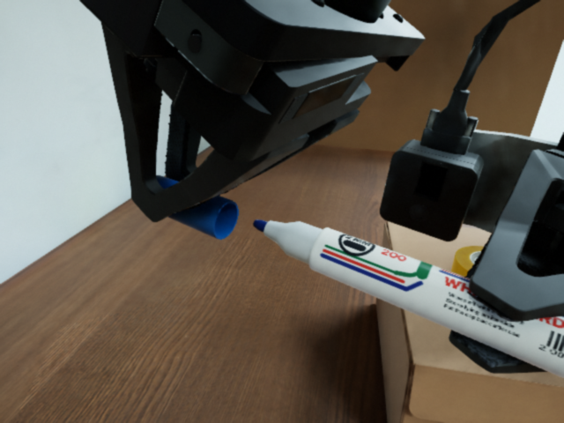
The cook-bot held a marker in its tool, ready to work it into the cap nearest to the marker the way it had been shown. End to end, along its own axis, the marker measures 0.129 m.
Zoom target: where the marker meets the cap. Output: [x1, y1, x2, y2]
[190, 120, 340, 270]
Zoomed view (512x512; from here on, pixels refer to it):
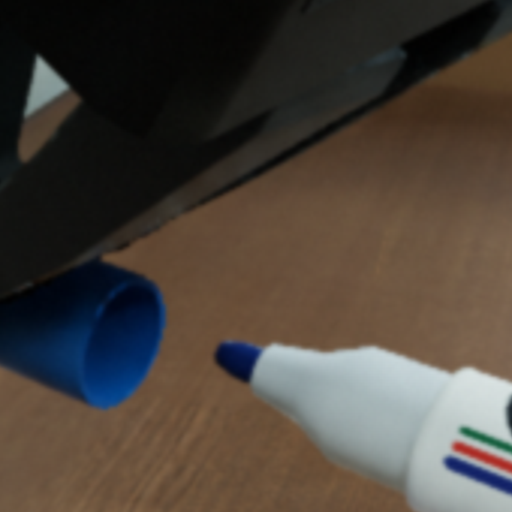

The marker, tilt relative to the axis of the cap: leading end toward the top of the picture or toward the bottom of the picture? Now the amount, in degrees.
0°

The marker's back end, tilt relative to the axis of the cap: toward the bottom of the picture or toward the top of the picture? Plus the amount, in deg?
0°

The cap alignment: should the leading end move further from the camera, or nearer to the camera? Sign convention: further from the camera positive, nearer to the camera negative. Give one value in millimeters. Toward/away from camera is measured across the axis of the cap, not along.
-4

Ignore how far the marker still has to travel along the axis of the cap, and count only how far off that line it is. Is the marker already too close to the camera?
No

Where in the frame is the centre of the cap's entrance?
[123, 343]

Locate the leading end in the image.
[216, 350]

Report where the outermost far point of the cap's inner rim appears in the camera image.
[153, 354]

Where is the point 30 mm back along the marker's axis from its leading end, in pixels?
[463, 448]

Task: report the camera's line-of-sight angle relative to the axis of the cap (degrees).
58°

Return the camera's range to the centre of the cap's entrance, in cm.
14.6 cm

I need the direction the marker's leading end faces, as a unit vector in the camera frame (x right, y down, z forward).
[-0.85, -0.31, 0.42]

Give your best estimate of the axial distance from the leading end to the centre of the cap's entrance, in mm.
9 mm

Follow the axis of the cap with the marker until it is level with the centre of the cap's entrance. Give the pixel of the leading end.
[149, 324]

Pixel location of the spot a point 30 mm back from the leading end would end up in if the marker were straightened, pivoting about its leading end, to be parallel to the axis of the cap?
[464, 445]
